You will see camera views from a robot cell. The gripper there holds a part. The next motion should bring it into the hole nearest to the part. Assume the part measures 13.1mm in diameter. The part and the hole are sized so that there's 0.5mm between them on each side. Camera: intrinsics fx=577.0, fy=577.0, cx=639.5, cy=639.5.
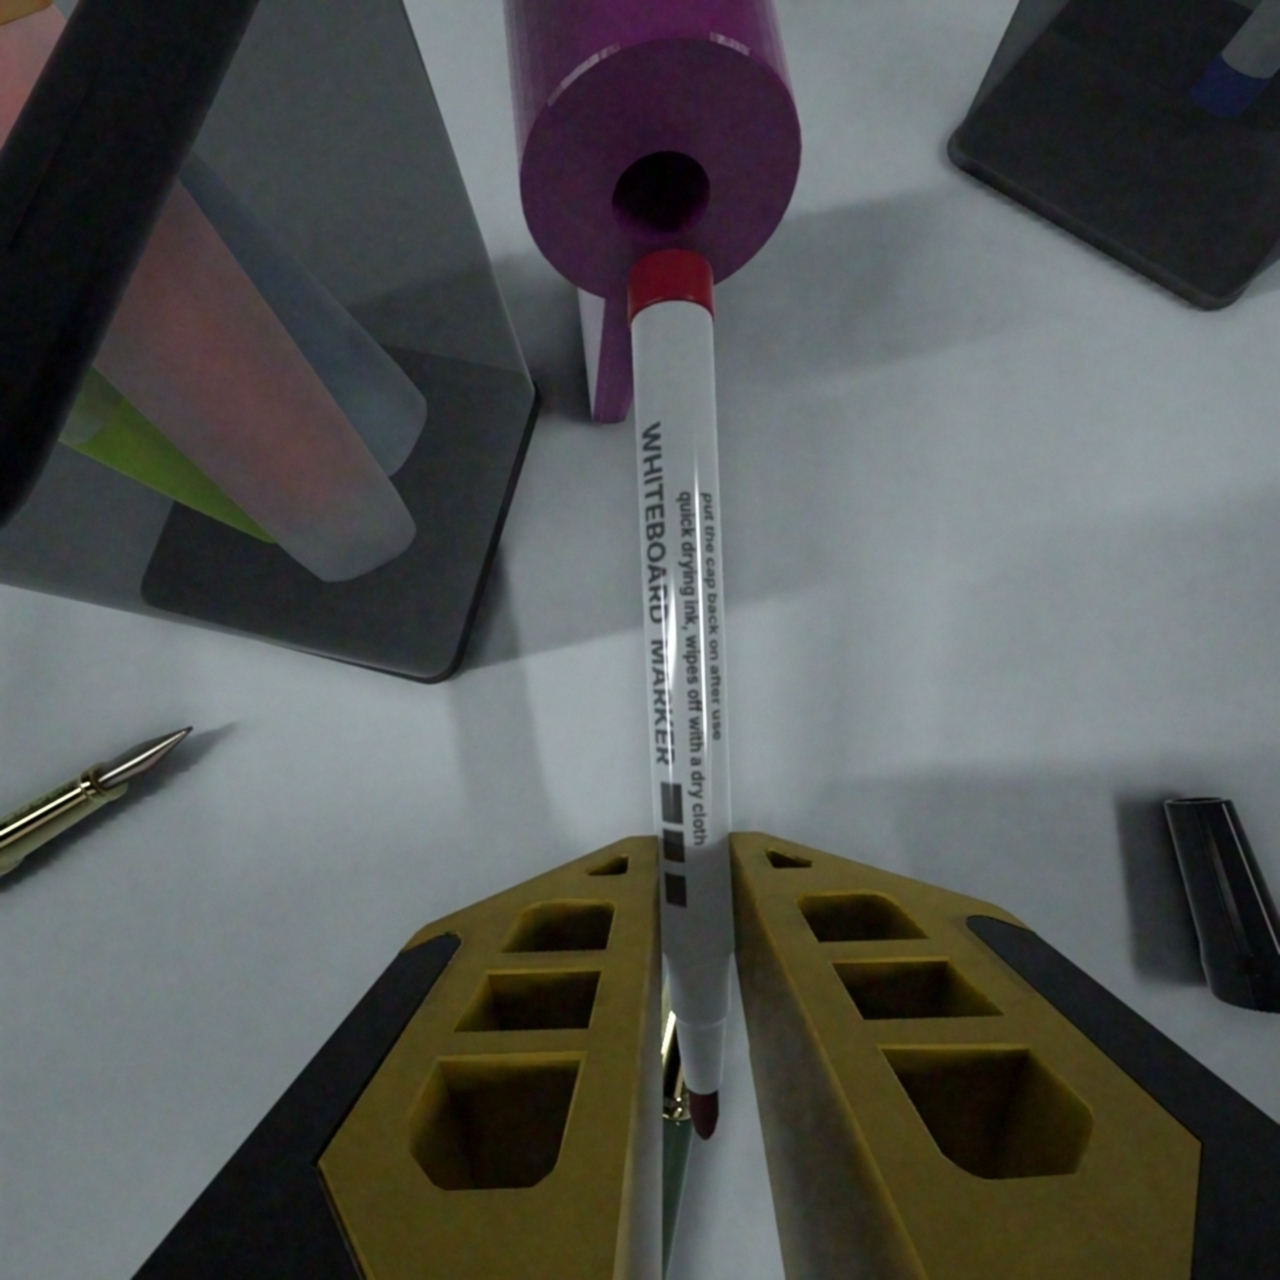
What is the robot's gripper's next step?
Swing the part's rear end 5.8° right and 9.2° closer to the camera, pivoting on its leading end. Move the part 7.1 mm closer to the camera. Then push it straight in.
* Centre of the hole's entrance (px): (660, 201)
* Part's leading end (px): (669, 276)
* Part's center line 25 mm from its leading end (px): (676, 439)
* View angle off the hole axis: 43.1°
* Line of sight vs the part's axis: 57.6°
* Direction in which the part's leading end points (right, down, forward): [-0.04, -1.00, 0.01]
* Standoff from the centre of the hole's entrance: 6.0 mm
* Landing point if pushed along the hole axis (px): (664, 243)
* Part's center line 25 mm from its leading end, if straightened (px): (691, 425)
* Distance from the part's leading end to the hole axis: 7.1 mm
